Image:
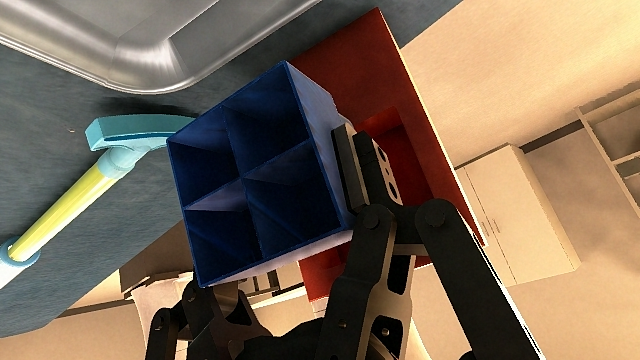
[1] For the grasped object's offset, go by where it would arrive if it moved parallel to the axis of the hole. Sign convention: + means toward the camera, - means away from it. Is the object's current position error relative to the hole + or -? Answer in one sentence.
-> The error is -.
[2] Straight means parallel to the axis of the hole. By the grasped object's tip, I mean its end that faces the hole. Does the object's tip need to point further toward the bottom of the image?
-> Yes
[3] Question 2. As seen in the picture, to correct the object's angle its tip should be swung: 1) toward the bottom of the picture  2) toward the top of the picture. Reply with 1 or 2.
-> 1
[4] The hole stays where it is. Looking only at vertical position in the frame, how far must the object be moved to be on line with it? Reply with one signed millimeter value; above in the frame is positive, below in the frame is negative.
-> +7.8 mm
